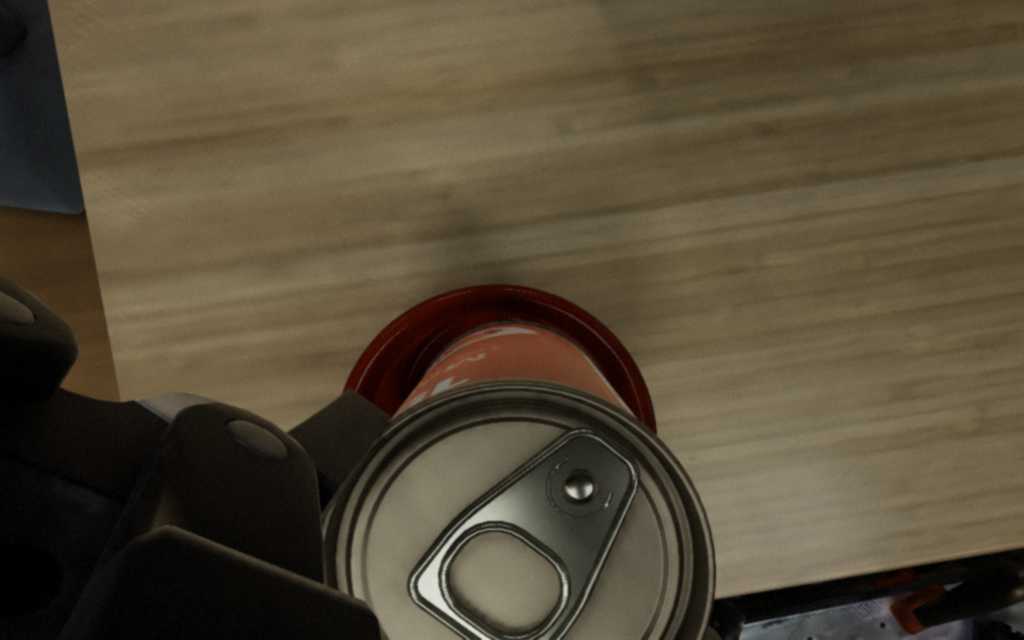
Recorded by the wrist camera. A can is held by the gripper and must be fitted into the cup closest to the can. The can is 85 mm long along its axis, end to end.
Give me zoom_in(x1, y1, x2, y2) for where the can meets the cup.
zoom_in(180, 70, 750, 640)
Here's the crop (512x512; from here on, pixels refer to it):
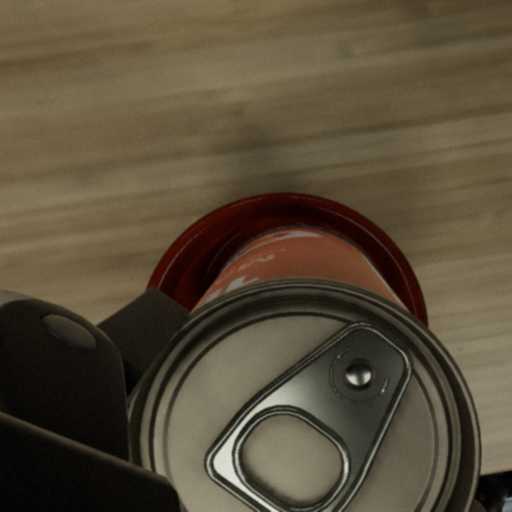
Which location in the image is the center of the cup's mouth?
(284, 339)
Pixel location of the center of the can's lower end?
(299, 313)
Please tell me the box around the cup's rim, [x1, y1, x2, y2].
[150, 207, 416, 469]
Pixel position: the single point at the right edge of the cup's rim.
(416, 338)
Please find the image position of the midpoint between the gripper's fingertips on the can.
(284, 436)
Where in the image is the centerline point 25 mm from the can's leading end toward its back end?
(299, 338)
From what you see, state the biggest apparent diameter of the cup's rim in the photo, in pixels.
267
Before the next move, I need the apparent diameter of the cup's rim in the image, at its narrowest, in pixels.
260
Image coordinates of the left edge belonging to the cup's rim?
(150, 340)
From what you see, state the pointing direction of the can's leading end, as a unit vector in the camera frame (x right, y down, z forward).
[0.00, -0.09, 1.00]
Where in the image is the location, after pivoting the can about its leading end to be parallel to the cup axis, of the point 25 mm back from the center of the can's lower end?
(303, 333)
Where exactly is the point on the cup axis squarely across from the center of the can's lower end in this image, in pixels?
(285, 346)
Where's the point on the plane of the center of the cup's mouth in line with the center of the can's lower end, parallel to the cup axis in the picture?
(298, 308)
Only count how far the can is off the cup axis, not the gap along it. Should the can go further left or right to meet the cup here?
left
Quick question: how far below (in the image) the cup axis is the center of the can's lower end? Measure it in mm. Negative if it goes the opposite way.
-9.6
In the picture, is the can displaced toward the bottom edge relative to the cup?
No
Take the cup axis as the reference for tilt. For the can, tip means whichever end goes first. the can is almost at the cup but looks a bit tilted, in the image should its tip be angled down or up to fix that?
its tip should be angled down.
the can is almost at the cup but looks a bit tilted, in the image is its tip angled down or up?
its tip is angled up.
